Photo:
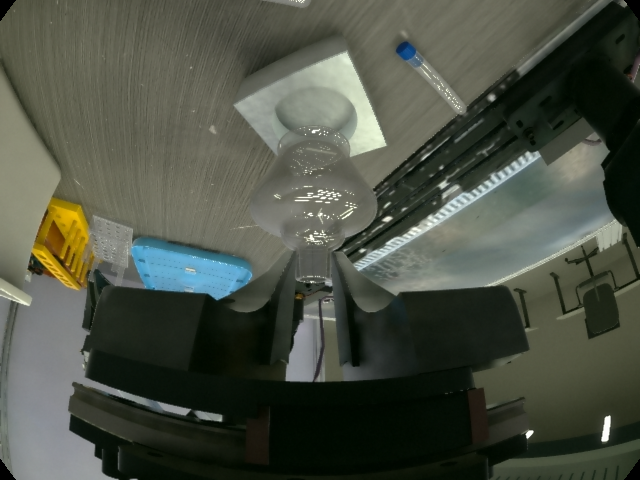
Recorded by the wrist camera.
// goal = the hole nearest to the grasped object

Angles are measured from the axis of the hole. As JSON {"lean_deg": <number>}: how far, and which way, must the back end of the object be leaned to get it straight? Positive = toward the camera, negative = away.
{"lean_deg": 10}

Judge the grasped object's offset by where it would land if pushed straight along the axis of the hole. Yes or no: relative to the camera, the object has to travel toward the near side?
Yes

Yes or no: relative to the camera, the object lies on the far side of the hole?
Yes
